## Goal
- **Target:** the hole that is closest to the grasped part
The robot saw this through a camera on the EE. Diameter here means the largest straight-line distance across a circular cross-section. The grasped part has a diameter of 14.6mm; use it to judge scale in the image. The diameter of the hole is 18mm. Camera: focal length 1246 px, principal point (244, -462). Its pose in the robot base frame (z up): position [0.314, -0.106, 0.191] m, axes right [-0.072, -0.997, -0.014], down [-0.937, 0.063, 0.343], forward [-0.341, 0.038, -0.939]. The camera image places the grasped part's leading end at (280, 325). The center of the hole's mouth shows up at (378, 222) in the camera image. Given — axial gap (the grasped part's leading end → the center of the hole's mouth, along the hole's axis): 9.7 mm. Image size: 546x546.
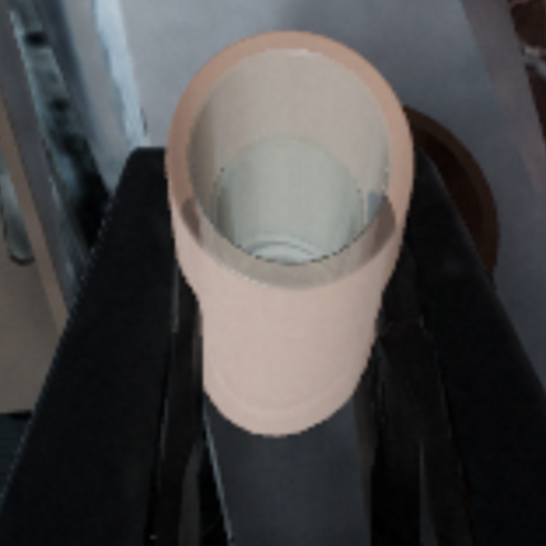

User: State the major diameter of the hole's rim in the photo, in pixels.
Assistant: 230

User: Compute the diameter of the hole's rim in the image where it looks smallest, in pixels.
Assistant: 204

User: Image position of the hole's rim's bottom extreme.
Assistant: (386, 344)

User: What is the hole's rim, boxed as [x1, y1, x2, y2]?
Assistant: [278, 114, 484, 342]

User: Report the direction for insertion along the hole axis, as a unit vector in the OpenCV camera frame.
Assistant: [0.07, 0.66, 0.75]

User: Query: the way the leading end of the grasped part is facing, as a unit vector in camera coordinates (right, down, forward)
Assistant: [0.01, 0.72, 0.69]

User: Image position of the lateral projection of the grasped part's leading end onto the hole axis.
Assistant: (379, 192)

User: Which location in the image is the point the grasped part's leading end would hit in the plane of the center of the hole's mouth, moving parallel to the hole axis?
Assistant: (286, 347)

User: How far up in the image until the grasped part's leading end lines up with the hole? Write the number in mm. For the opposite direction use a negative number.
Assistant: 9.2

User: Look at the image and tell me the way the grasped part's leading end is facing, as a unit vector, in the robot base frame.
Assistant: [-0.91, 0.07, -0.40]

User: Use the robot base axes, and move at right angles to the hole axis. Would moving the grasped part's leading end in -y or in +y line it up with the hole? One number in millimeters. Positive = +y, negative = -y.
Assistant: -8.5

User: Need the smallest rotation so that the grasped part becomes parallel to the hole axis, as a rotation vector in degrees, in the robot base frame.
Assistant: [-2, -5, 3]

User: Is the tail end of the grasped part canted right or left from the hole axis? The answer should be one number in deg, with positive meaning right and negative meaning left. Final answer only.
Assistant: 4

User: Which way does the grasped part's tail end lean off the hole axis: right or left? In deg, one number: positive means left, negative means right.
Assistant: -4

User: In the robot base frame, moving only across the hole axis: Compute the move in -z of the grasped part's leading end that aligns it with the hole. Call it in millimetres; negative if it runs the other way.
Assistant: 7.9

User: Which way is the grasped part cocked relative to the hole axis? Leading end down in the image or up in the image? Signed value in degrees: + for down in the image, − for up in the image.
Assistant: 5

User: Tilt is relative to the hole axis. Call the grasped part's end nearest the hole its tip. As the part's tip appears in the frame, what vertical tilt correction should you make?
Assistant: Tip tilted up

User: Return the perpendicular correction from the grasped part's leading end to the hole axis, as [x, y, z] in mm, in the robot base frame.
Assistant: [4.3, -8.5, -7.9]

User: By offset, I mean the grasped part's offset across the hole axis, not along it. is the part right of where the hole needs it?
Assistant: no

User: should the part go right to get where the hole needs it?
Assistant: yes

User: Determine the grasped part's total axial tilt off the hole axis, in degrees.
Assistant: 6
